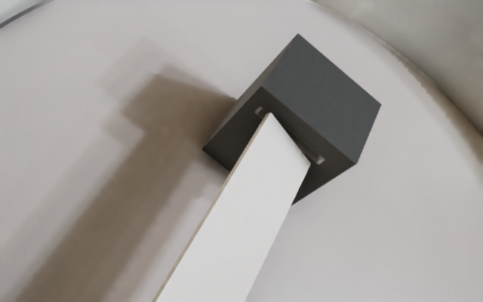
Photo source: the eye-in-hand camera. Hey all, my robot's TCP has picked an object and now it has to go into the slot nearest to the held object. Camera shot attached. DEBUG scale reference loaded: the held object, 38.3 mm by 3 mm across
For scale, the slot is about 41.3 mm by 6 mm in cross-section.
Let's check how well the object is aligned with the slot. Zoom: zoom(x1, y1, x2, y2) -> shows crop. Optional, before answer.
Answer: zoom(90, 2, 390, 302)
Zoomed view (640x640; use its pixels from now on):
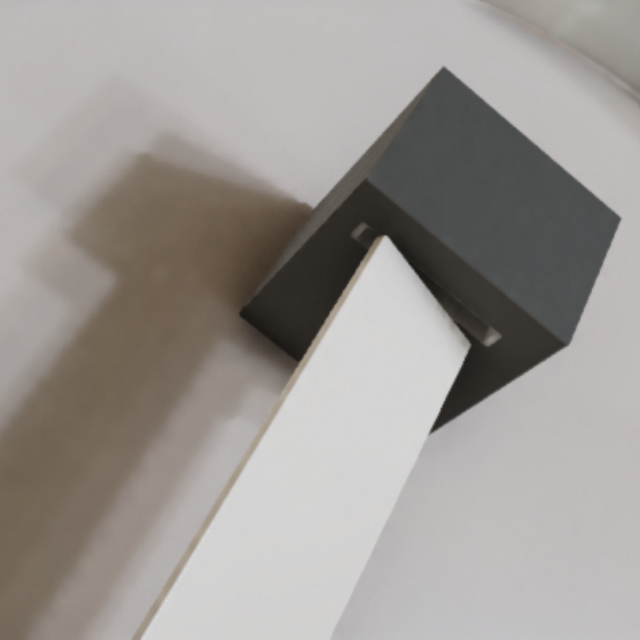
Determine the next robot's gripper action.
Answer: Turn the object 19.4° anticlockwise, as seen from its back end. Then slide it straight in.
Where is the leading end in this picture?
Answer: (426, 290)
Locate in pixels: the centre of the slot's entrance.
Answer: (426, 285)
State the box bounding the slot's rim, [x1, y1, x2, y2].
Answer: [355, 226, 496, 342]
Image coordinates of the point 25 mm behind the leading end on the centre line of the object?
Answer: (387, 362)
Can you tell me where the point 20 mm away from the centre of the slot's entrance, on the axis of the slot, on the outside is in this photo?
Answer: (395, 340)
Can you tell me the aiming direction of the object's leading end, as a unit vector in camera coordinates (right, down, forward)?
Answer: [0.42, -0.68, 0.61]
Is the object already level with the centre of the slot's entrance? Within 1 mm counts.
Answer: yes
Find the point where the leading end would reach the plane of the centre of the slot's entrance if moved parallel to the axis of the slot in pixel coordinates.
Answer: (427, 288)
